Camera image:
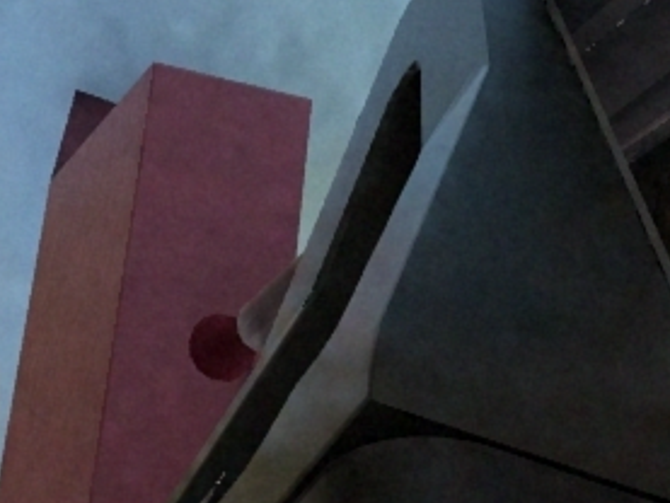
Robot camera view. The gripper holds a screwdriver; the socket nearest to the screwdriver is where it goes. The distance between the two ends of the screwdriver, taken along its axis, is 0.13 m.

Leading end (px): (258, 328)
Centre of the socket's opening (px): (222, 347)
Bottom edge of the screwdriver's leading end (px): (256, 355)
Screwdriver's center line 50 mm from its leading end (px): (437, 183)
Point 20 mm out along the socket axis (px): (281, 302)
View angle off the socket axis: 25°
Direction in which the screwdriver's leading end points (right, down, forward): [-0.45, 0.48, 0.75]
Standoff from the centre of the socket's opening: 17 mm
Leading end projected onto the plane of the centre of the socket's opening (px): (209, 365)
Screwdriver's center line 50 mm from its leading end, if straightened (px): (442, 192)
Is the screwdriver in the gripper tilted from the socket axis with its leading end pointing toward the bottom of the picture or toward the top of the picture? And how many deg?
Down, 1°
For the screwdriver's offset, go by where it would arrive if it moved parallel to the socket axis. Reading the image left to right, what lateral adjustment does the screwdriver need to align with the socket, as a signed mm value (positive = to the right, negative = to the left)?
+2 mm
